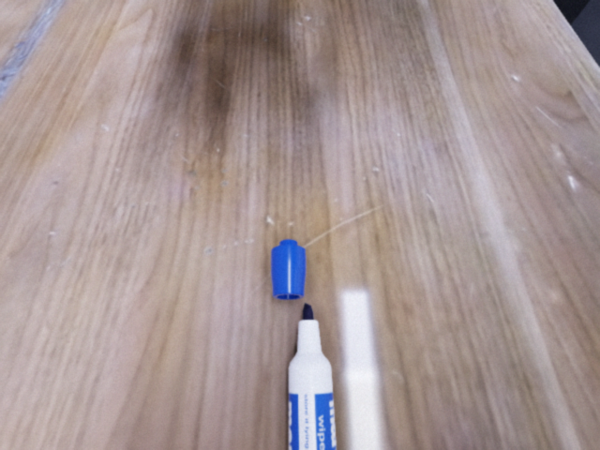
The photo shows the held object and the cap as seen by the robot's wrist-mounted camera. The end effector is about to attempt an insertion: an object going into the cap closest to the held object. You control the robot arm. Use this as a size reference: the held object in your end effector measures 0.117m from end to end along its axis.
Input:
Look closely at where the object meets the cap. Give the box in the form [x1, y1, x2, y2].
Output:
[250, 280, 350, 380]
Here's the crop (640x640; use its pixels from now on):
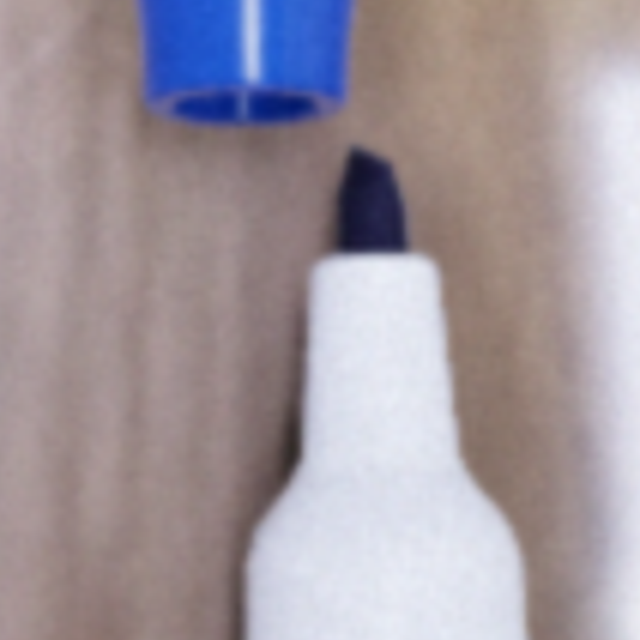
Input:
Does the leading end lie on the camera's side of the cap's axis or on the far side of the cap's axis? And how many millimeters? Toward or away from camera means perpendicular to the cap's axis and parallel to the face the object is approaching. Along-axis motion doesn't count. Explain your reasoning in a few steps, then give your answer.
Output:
Leading end at (362, 140), cap at (245, 107)
Gap along the axis ≈ 3.0 mm
Pushed straight in, it lands at (361, 99)
Its miss has a component of 7.0 px towards the camera
Scale that way ≈ 2.8 px/mm
Offset = 7.0 / 2.8 = 2.5 mm
Final answer: Camera's side, 2.5 mm
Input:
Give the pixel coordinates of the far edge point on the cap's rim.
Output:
(247, 122)
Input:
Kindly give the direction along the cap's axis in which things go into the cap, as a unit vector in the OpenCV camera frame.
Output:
[-0.02, -0.90, 0.44]
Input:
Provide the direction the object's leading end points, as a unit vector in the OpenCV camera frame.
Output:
[-0.02, -0.89, 0.45]
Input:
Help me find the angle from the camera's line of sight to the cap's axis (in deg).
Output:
79°
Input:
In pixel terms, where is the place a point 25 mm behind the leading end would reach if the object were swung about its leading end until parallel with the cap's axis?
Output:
(371, 521)
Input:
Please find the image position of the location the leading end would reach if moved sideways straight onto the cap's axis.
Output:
(245, 148)
